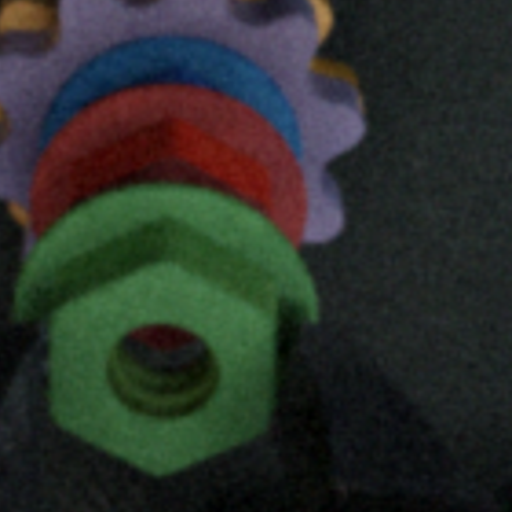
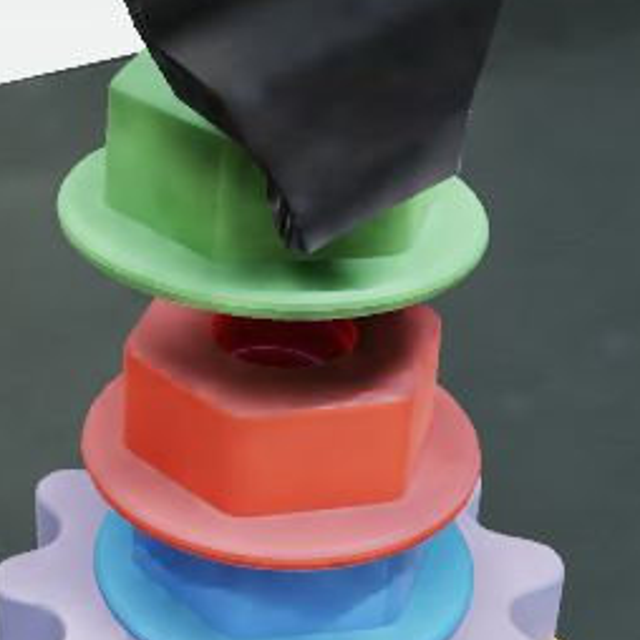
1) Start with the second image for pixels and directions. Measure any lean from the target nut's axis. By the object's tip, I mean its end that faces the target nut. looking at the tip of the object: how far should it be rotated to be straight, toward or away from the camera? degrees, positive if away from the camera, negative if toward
+2°
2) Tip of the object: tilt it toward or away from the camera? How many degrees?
Away, 2°
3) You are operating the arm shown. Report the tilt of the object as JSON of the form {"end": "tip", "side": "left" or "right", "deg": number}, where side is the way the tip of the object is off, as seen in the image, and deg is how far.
{"end": "tip", "side": "left", "deg": 2}
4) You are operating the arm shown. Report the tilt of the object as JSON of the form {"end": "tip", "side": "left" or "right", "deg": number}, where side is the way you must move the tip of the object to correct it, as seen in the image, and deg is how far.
{"end": "tip", "side": "right", "deg": 2}
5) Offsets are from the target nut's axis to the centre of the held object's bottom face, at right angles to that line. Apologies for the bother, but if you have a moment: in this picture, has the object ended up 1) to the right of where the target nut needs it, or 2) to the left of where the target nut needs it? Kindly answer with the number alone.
2
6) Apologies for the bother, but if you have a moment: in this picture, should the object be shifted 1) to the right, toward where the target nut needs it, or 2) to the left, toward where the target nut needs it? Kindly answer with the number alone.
1
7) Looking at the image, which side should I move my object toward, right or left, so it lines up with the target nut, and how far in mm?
Right, 2 mm
